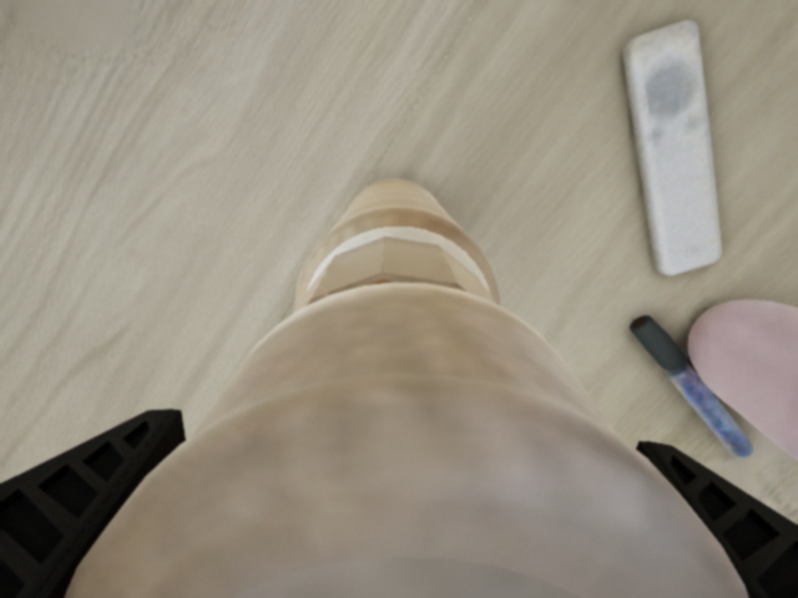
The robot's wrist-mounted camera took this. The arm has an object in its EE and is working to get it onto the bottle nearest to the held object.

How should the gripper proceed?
It's lined up and straight, so push it straight on.
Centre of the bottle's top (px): (396, 402)
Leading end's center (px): (403, 453)
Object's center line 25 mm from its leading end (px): (404, 577)
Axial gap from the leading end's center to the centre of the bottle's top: 17.3 mm
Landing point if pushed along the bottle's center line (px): (401, 403)
